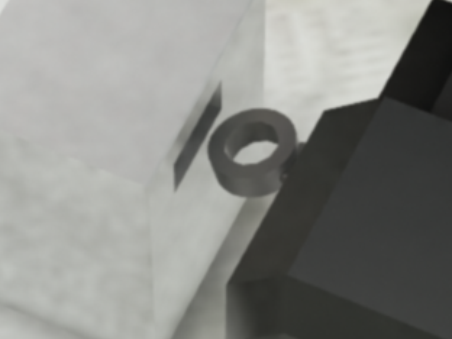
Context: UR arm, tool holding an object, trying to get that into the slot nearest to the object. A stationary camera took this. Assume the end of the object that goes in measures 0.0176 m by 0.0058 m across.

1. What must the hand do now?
Swing the object's back end 8 degrees down in the image and 14 degrees away from the camera, pivoting on its leading end. Then push it straight in.

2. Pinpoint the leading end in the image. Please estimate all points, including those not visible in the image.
(215, 144)

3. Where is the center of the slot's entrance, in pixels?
(198, 136)

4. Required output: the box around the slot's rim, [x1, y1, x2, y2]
[173, 78, 221, 193]

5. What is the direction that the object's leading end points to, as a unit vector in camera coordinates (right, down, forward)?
[-0.84, -0.18, 0.50]

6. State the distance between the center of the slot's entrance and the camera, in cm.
53.0 cm

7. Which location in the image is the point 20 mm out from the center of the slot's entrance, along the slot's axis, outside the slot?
(292, 171)

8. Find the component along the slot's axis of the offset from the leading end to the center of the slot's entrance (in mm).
3.9 mm
